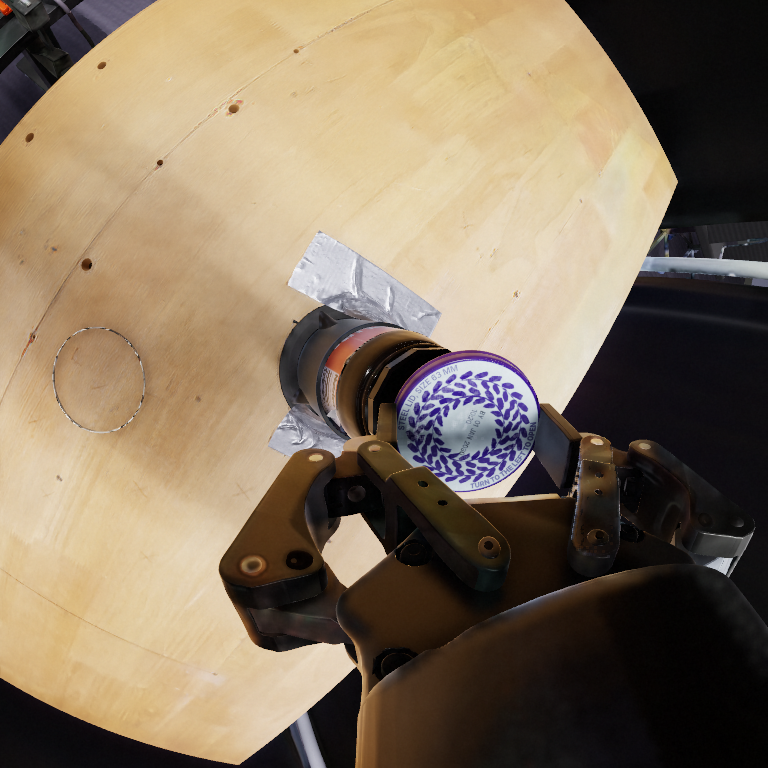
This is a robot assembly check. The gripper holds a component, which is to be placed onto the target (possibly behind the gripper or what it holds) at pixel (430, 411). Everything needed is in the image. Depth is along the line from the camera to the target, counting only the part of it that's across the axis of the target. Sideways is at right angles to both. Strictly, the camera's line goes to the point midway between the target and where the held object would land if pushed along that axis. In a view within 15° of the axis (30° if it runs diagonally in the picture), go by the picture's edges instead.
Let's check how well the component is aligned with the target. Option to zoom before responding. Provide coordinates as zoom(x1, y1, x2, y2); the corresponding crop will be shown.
zoom(280, 240, 580, 540)
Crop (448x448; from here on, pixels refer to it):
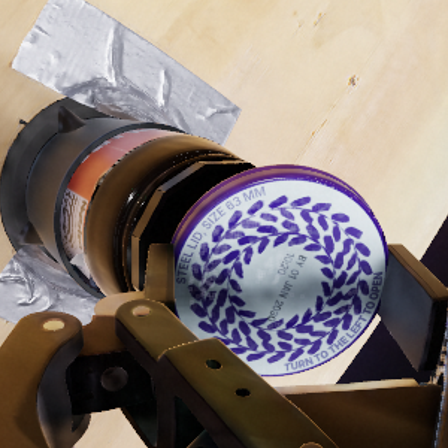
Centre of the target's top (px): (225, 255)
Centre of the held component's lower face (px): (278, 273)
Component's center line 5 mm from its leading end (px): (281, 280)
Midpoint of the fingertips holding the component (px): (274, 267)
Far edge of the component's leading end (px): (357, 323)
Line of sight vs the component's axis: 28°
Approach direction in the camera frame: [-0.38, -0.19, 0.90]
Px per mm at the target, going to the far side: 2.7
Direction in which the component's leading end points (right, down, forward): [0.02, -0.35, 0.94]
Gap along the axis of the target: 17 mm
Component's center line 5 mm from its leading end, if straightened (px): (287, 277)
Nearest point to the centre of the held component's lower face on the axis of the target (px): (253, 269)
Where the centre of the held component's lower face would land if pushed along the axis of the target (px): (249, 258)
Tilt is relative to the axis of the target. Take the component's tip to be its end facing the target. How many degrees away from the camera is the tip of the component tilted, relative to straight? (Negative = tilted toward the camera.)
17°
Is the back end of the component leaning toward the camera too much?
Yes
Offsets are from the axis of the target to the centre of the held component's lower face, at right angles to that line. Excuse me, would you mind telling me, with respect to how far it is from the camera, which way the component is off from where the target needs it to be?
Too far from the camera
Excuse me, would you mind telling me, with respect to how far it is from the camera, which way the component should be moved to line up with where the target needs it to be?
Nearer the camera
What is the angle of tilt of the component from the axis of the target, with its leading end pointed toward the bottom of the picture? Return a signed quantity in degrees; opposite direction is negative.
-19
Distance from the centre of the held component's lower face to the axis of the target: 9 mm
